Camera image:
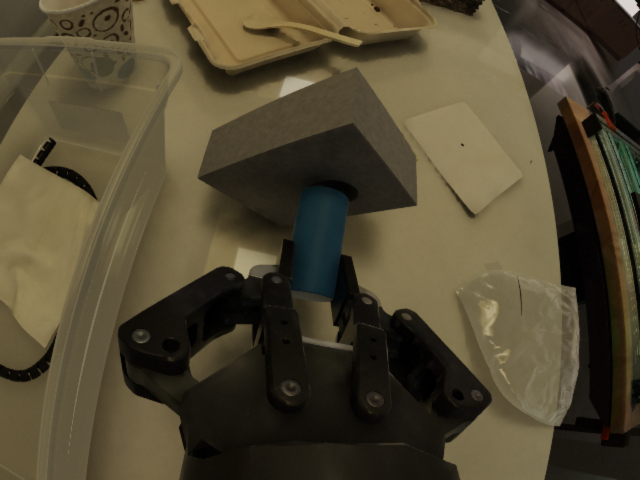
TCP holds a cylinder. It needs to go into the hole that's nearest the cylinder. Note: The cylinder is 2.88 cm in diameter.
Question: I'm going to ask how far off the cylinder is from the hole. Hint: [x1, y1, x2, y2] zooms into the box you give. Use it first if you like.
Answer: [230, 120, 410, 300]
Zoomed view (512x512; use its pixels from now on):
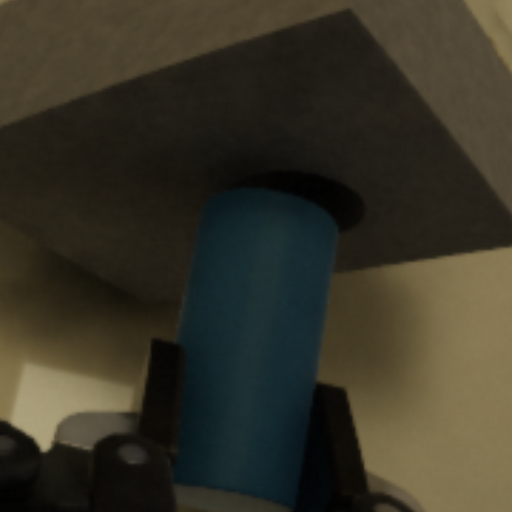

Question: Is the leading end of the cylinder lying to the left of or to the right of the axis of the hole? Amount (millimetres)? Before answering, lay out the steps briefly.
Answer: Leading end at x=269, y=221, hole at x=295, y=206
Gap along the axis ≈ 6.5 mm
Pushed straight in, it lands at x=273, y=194
Its miss has a component of 23.9 px left
Scale that way ≈ 4.71 px/mm
Offset = 23.9 / 4.71 = 5.1 mm
=> Left, 5.1 mm

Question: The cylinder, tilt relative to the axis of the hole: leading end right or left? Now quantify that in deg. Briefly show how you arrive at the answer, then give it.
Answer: Leading end at x=269, y=221
50 mm back along its center line: x=229, y=456
If it were straight, that would be at x=243, y=457
The difference has a component of 14.1 px left
At about 5.27 px/mm, that's 14.1 / 5.27 = 2.7 mm
Its tail end leans asin(2.7 / 50) = 3° that way, so its leading end points right
=> Right, 3°

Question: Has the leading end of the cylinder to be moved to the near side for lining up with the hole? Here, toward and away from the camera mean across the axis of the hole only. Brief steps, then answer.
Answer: Leading end at x=269, y=221, hole at x=295, y=206
Gap along the axis ≈ 6.5 mm
Pushed straight in, it lands at x=273, y=194
Its miss has a component of 9.5 px to the near side
Scale that way ≈ 2.21 px/mm
Offset = 9.5 / 2.21 = 4.3 mm
=> No

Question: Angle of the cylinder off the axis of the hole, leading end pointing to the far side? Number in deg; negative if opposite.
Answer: 0
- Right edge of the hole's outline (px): x=365, y=214
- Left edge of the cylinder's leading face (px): x=201, y=211
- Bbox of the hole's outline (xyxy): [226, 171, 365, 237]
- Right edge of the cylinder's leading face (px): x=338, y=232
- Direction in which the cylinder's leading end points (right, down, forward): [0.16, -0.93, 0.32]
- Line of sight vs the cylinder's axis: 64°
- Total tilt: 3°
